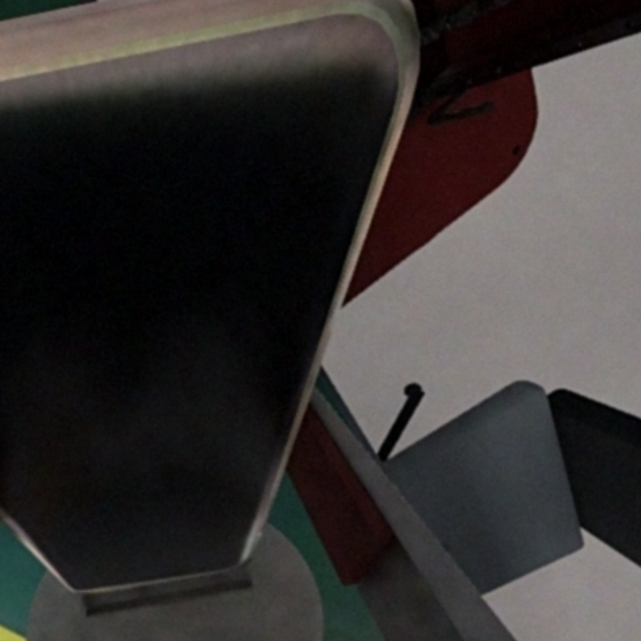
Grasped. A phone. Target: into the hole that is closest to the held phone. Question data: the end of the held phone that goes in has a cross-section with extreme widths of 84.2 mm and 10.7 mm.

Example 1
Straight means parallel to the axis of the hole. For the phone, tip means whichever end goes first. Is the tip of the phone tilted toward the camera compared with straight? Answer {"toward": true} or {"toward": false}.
{"toward": false}
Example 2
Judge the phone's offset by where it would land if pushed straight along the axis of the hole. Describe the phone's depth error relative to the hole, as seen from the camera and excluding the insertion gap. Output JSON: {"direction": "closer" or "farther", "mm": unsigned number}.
{"direction": "farther", "mm": 1.6}
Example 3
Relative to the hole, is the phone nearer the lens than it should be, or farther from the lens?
Farther
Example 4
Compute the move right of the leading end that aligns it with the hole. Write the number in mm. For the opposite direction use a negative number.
0.3
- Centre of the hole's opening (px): (166, 590)
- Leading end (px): (161, 572)
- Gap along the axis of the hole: 12.0 mm
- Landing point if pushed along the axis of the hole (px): (165, 588)
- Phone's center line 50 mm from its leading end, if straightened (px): (143, 492)
